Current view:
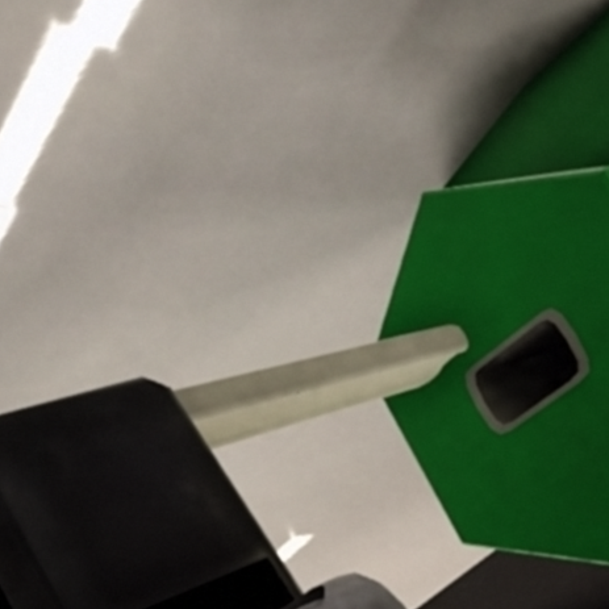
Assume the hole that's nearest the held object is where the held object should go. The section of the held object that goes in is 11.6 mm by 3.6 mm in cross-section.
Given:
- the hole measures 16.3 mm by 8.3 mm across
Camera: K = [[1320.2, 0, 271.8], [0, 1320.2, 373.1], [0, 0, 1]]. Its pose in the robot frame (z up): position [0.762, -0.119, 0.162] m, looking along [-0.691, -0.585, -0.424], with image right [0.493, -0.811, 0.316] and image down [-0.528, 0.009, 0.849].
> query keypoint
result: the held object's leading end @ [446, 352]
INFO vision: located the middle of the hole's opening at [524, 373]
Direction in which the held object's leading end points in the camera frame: [0.71, -0.18, 0.68]
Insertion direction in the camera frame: [0.73, -0.19, 0.66]
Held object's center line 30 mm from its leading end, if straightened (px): [271, 400]
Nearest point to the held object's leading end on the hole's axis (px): [477, 388]
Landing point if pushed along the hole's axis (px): [494, 339]
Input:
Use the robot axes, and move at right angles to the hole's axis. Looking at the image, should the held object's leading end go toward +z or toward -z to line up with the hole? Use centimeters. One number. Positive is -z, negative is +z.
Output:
-0.59
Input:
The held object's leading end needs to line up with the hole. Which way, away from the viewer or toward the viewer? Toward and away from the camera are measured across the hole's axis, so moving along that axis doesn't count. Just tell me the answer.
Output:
Toward
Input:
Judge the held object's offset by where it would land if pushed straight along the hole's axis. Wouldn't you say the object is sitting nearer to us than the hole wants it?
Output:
No
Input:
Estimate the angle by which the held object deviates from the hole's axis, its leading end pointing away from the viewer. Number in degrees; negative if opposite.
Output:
1
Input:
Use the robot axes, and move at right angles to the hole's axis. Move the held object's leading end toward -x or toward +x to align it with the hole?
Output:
+x
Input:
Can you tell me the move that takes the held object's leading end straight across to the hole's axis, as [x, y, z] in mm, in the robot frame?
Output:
[1.2, -1.2, 5.9]
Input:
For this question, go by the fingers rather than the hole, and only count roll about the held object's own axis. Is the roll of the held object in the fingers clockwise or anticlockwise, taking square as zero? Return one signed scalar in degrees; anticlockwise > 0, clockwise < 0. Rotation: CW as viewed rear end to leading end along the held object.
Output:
-5
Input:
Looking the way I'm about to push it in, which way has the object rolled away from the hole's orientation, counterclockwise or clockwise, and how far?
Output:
Counterclockwise, 2°.
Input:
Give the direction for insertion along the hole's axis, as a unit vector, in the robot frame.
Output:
[0.00, -0.98, -0.21]
